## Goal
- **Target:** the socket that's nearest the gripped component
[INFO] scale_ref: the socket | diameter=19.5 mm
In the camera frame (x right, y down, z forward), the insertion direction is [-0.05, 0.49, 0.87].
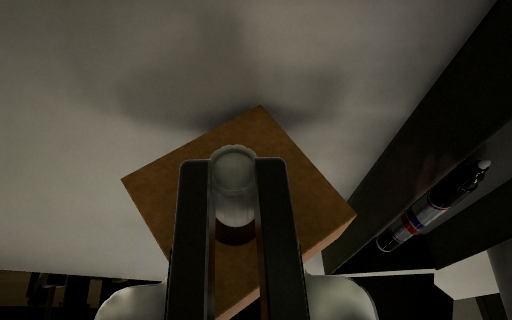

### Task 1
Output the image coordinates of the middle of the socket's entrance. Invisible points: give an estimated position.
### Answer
(234, 216)
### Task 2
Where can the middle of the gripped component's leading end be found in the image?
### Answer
(235, 204)
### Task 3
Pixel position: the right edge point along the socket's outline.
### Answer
(264, 216)
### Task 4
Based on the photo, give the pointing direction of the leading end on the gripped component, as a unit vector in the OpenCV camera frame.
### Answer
[-0.04, 0.40, 0.91]
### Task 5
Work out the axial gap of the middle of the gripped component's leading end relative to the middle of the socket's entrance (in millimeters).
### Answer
10.1
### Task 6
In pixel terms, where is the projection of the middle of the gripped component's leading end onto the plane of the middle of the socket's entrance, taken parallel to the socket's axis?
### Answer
(235, 216)
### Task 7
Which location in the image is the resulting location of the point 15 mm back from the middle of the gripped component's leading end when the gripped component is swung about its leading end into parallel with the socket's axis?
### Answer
(235, 182)
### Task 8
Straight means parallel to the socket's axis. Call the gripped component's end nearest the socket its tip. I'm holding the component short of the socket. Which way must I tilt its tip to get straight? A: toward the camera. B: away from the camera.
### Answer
A
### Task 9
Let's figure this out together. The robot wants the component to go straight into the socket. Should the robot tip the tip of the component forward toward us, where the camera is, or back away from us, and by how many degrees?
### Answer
Forward toward us, 6 degrees.
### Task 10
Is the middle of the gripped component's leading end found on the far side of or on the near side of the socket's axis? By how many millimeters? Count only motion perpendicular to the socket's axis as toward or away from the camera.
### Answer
0.2 mm to the far side
